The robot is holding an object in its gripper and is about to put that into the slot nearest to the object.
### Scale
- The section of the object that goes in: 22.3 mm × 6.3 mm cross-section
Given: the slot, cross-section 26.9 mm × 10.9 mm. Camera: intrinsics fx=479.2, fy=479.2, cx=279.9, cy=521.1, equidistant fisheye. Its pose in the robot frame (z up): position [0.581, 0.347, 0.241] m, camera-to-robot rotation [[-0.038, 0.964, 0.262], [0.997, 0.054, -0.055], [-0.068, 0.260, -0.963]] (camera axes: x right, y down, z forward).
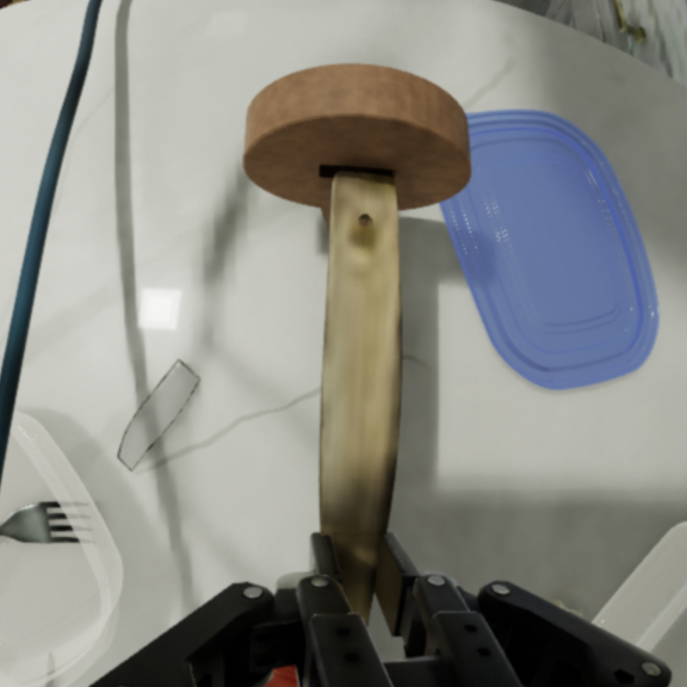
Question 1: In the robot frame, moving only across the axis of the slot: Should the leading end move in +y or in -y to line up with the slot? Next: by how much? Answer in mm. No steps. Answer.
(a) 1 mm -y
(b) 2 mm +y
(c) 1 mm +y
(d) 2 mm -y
d
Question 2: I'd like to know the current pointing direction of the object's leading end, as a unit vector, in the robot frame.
[-1.00, 0.02, -0.01]
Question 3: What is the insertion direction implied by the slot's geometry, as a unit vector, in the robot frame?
[-1.00, 0.00, 0.00]
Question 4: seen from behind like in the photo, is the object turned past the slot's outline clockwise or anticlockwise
clockwise
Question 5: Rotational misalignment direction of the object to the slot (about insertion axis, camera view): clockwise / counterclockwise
clockwise
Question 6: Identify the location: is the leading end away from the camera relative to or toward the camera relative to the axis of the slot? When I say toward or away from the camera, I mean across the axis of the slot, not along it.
toward
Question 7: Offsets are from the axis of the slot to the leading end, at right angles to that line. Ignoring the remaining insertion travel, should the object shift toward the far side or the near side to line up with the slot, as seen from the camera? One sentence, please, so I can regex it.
It should shift toward the far side.
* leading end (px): [364, 175]
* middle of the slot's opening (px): [357, 173]
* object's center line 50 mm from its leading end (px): [358, 306]
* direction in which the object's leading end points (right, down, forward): [0.06, -0.97, -0.25]
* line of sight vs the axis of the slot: 63°
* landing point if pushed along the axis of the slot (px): [364, 170]
